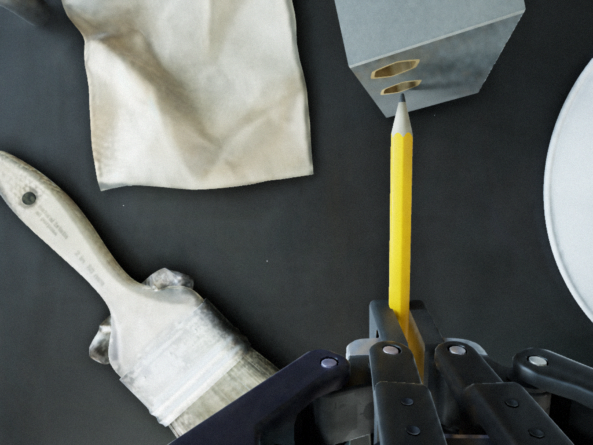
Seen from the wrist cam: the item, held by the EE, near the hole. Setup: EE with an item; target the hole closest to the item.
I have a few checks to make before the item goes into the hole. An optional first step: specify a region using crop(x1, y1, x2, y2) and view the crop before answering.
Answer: crop(350, 50, 480, 180)
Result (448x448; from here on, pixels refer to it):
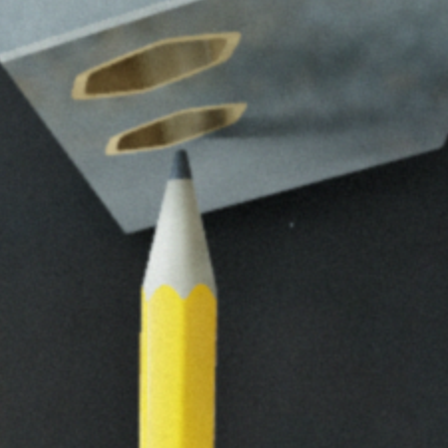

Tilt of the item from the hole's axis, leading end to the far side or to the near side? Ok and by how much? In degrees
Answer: 3° to the near side
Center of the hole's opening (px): (174, 129)
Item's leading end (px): (180, 149)
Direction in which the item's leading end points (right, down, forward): [-0.02, -0.99, -0.15]
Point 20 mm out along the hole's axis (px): (215, 325)
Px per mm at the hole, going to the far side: 2.1
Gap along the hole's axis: 2.1 mm
